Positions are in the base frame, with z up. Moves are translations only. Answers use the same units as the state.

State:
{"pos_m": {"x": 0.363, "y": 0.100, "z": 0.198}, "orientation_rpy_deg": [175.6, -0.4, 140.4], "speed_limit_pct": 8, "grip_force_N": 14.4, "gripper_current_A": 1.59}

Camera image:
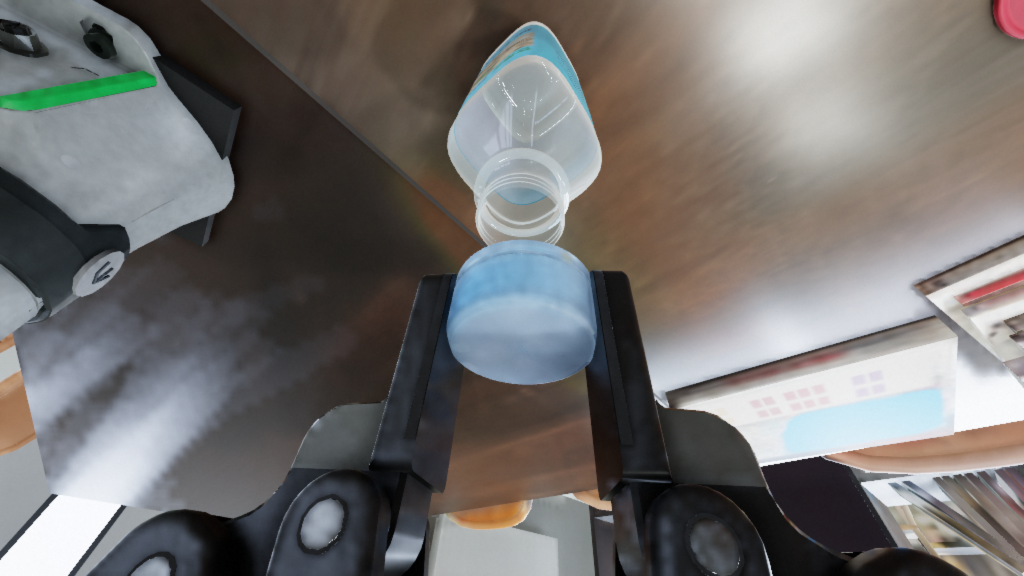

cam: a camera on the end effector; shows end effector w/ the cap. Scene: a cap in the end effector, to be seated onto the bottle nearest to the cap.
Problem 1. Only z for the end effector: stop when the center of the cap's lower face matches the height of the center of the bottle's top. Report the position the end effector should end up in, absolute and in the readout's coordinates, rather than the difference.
{"x": 0.363, "y": 0.100, "z": 0.168}

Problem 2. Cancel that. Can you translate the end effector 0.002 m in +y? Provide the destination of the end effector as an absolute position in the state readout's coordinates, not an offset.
{"x": 0.363, "y": 0.102, "z": 0.198}
